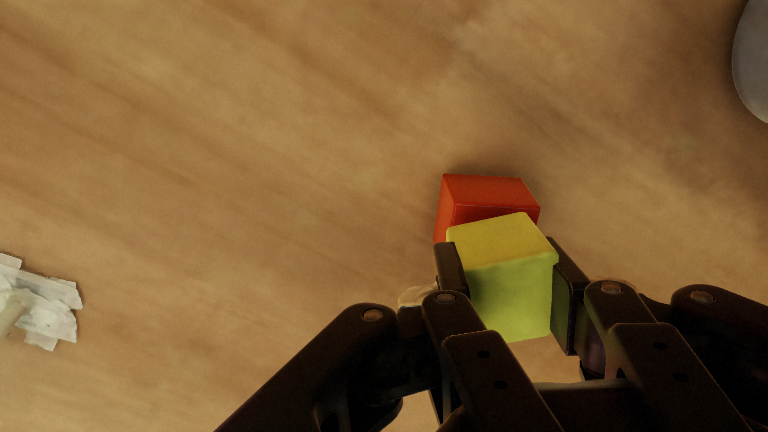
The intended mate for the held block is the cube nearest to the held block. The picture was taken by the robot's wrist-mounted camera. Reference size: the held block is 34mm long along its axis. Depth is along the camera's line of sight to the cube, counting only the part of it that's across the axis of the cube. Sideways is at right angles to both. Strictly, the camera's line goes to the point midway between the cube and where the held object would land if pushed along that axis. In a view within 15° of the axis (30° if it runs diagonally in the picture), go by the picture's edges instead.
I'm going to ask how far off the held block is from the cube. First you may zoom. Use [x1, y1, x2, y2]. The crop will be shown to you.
[370, 150, 570, 350]
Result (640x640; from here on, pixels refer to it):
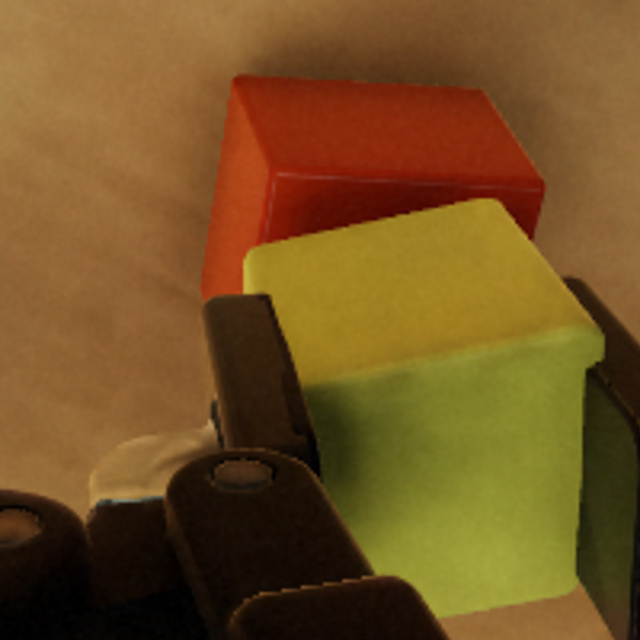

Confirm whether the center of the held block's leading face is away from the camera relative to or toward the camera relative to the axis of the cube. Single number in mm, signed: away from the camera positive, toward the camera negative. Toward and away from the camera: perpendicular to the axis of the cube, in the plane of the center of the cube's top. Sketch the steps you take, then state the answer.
Leading end at [369, 336], cube at [386, 299]
Gap along the axis ≈ 9.6 mm
Pushed straight on, it lands at [349, 292]
Its miss has a component of 20.1 px toward the camera
Scale that way ≈ 7.12 px/mm
Offset = 20.1 / 7.12 = 2.8 mm
=> -2.8

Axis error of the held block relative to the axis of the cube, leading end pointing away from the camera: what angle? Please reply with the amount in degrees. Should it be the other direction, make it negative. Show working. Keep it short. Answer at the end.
If it were straight, the held block would be seen about 35° from end-on
It's seen about 28° from end-on
Its back end leans 35 - 28 = 7° toward the camera, so its leading end points away from the camera
=> 7

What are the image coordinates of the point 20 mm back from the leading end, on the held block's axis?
[407, 420]

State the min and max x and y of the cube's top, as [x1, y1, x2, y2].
[231, 169, 552, 417]

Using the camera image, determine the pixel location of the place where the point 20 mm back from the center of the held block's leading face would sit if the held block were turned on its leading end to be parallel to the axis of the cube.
[414, 440]

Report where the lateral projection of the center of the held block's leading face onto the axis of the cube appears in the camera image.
[407, 342]
